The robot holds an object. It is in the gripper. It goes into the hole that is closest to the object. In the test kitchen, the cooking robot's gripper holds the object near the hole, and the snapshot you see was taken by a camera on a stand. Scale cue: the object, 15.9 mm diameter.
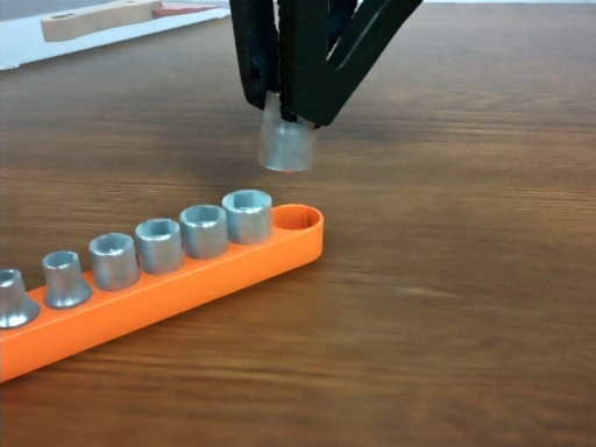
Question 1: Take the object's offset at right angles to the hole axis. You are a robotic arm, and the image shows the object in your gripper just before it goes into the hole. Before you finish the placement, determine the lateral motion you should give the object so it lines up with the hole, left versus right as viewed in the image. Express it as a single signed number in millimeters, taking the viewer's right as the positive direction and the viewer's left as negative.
+2 mm

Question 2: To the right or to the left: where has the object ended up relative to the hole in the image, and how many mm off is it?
To the left, 2 mm

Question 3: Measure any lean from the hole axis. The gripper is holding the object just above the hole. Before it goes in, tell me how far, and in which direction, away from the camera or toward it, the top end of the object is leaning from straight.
11 degrees, away from the camera

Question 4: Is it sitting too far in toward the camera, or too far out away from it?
Too far in toward the camera

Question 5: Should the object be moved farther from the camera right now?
Yes

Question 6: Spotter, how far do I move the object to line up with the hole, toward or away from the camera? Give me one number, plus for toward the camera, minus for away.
-2 mm

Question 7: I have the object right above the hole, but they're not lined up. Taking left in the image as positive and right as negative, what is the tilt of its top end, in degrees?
-8°

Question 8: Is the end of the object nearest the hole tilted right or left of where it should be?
left
